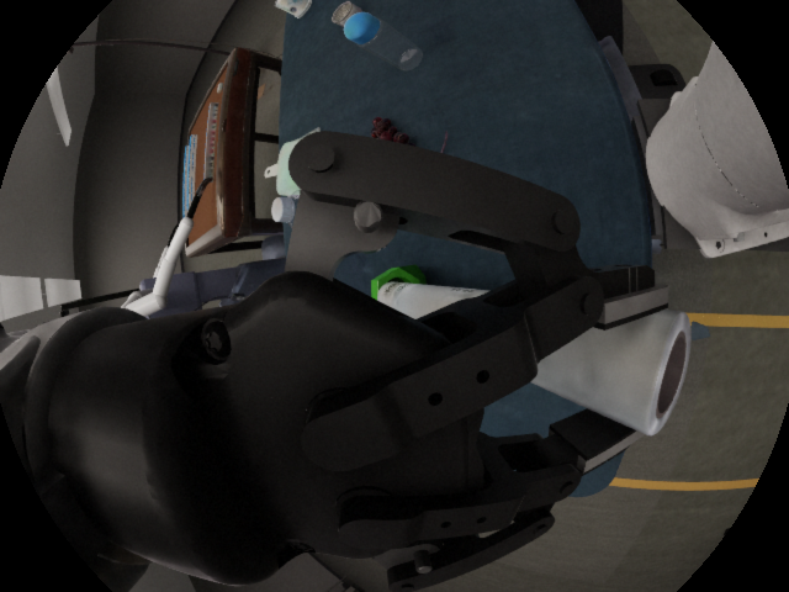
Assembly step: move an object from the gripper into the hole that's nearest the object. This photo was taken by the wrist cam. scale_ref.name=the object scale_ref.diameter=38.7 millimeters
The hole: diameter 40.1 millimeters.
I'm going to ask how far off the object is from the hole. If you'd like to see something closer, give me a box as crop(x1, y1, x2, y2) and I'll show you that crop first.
crop(330, 220, 460, 350)
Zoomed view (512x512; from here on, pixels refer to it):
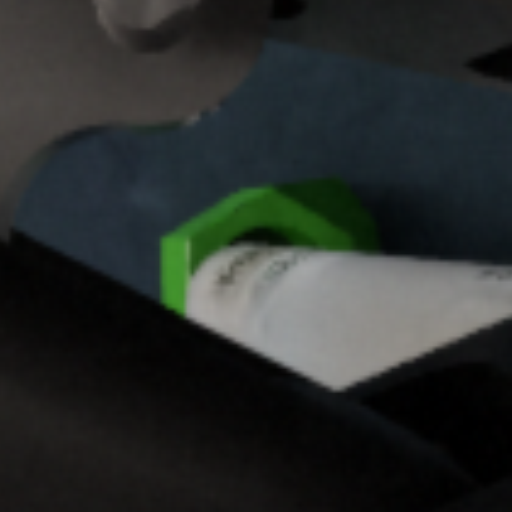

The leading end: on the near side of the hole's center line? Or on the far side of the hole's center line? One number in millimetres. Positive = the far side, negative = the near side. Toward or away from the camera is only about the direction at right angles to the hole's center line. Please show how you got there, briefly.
Leading end at x=245, y=306, hole at x=273, y=288
Gap along the axis ≈ 0.7 mm
Pushed straight in, it lands at x=244, y=306
Its miss has a component of 24.4 px to the near side
Scale that way ≈ 3.07 px/mm
Offset = 24.4 / 3.07 = 7.9 mm
Answer: -7.9

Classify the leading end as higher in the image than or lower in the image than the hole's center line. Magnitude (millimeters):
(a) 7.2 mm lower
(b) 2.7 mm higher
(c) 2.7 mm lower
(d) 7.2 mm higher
a

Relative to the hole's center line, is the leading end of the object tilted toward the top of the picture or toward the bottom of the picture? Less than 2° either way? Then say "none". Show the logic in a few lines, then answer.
Leading end at x=245, y=306
50 mm back along its center line: x=297, y=320
If it were straight, that would be at x=300, y=318
The difference has a component of 2.5 px toward the bottom of the picture
At about 3.74 px/mm, that's 2.5 / 3.74 = 0.7 mm
Its back end leans asin(0.7 / 50) = 1° that way, so its leading end points toward the top of the picture
Answer: none
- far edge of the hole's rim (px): x=332, y=299
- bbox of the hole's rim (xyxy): [210, 224, 333, 351]
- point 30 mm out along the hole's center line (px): x=306, y=293
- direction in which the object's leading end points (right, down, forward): [-0.28, -0.07, 0.96]
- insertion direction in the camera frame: [-0.30, -0.06, 0.95]
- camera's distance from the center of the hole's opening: 34.6 cm
